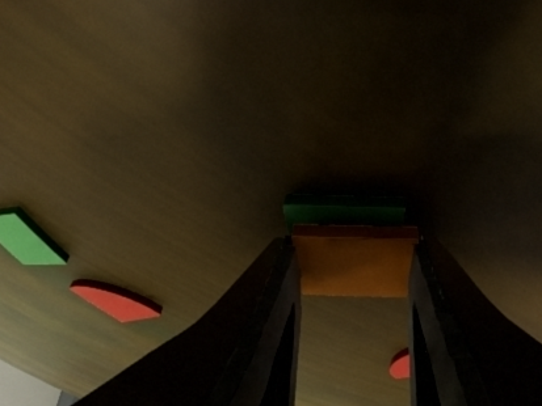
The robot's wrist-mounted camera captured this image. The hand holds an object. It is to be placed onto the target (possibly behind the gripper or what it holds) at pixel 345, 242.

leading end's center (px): x=355, y=257
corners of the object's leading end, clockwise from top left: x=292, y=223, x=418, y=225, x=406, y=284, x=303, y=282
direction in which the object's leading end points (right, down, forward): [0.06, -0.67, 0.74]
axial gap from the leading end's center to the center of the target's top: 3.2 mm
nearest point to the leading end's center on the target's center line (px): x=344, y=254
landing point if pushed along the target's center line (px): x=355, y=245
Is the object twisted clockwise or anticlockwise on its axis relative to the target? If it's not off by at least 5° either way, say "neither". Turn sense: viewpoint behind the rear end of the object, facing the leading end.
neither
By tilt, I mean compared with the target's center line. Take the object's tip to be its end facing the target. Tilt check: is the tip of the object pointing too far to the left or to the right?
left
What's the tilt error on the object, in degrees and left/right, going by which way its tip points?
2° left
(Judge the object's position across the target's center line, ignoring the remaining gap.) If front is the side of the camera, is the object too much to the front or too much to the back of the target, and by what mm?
Too much to the back, 0.9 mm.
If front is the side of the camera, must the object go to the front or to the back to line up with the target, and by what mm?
To the front, 0.9 mm.
